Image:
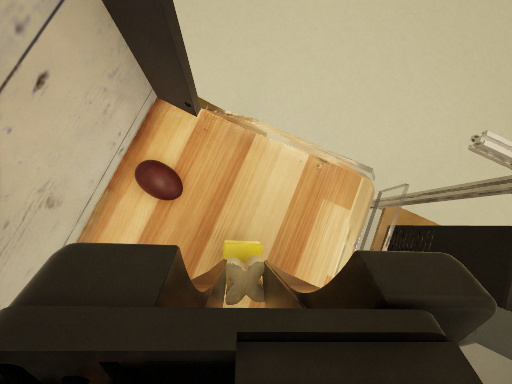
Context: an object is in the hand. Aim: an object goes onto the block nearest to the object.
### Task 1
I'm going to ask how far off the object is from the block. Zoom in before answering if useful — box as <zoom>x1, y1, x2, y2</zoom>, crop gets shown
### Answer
<zoom>200, 210, 310, 320</zoom>
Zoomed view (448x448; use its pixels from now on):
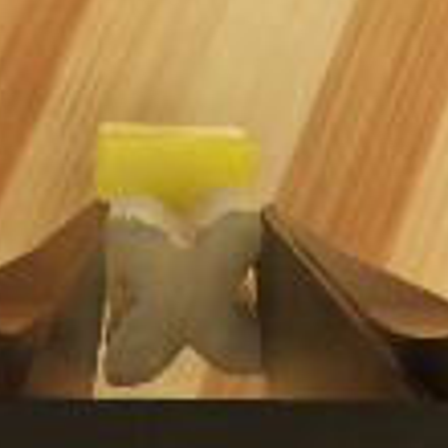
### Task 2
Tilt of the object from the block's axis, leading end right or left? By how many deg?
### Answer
0.9 degrees right
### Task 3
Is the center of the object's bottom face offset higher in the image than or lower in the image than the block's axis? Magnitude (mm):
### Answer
5.9 mm lower
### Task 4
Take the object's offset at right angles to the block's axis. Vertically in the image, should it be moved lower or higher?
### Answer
Higher
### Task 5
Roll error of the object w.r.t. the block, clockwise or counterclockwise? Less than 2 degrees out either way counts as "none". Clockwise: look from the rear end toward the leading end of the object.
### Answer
counterclockwise
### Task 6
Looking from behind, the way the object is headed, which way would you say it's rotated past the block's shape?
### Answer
Counterclockwise.
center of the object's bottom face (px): [179, 258]
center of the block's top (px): [172, 220]
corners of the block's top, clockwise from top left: [96, 133], [255, 137], [249, 309], [87, 307]
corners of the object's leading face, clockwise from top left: [104, 192], [245, 182], [253, 326], [110, 337]
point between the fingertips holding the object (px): [176, 222]
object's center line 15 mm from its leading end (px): [182, 280]
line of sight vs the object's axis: 12.3 degrees
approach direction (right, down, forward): [-0.10, 0.14, 0.99]
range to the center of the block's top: 17.7 cm
